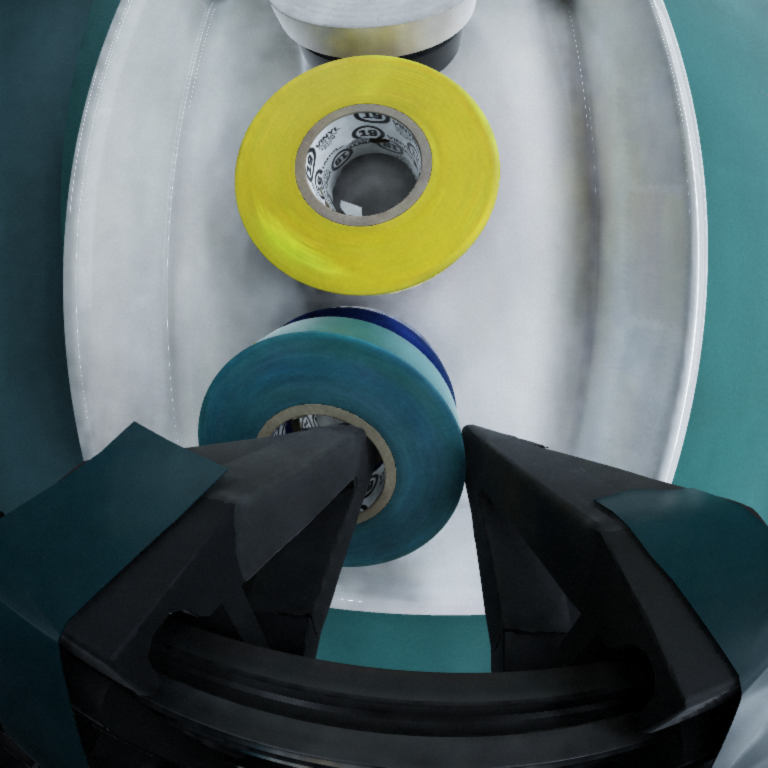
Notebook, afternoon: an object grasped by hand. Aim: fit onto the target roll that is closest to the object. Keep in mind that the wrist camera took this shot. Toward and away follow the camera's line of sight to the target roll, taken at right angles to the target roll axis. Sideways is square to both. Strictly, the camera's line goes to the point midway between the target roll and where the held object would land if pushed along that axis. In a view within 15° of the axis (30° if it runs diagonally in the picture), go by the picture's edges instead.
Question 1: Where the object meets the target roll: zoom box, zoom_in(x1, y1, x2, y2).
zoom_in(110, 270, 570, 730)
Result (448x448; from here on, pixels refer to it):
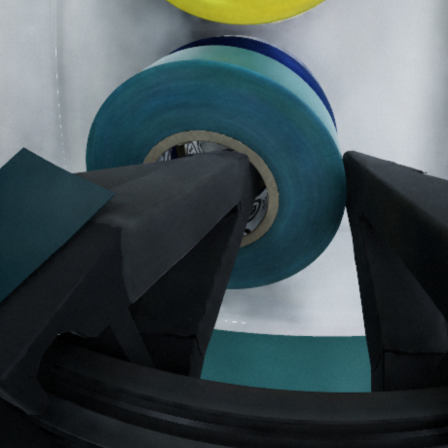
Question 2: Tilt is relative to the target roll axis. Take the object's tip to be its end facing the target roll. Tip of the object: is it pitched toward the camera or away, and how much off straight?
Toward, 7.7°
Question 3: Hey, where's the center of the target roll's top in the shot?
(227, 147)
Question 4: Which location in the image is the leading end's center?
(220, 163)
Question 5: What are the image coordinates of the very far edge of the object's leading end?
(181, 238)
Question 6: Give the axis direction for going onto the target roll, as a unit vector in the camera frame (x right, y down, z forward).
[0.06, -0.22, 0.97]
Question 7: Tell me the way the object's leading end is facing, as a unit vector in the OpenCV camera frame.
[0.09, -0.35, 0.93]
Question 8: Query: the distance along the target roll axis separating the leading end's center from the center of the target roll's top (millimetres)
15 mm
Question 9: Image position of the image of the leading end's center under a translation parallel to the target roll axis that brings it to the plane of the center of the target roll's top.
(228, 147)
